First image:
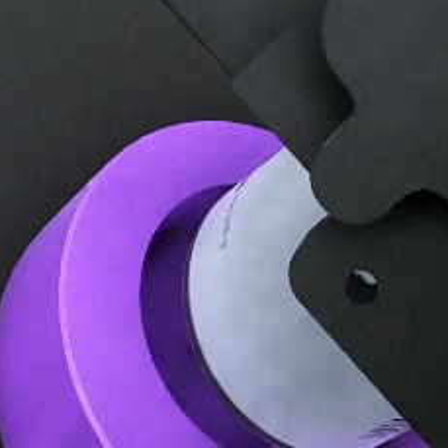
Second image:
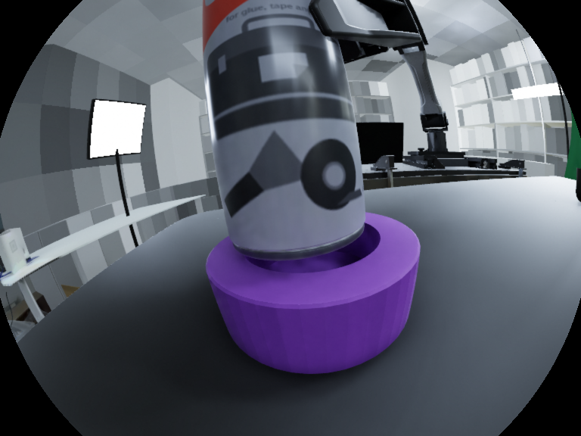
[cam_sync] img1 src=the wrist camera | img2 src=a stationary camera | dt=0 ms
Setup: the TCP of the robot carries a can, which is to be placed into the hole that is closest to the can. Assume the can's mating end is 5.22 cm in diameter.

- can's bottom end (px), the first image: x=300, y=314
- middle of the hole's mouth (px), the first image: x=270, y=315
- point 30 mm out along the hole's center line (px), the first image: x=366, y=246
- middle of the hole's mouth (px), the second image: x=310, y=237
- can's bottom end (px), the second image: x=298, y=231
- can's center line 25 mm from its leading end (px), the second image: x=288, y=166
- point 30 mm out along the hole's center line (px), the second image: x=302, y=159
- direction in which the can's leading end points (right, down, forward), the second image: [0.15, 0.96, 0.25]
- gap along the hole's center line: 3.0 mm
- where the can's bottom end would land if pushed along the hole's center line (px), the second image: x=298, y=238
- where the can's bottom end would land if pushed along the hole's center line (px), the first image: x=291, y=321
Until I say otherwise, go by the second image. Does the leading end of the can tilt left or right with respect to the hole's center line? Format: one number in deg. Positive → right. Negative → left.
1
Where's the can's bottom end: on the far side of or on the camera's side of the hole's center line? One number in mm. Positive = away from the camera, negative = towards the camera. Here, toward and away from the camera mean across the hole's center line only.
0.5
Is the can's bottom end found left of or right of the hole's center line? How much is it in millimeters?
left, 4.7 mm
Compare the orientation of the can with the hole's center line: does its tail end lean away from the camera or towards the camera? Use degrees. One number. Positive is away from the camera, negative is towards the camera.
1
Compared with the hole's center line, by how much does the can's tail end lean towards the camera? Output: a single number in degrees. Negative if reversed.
-1
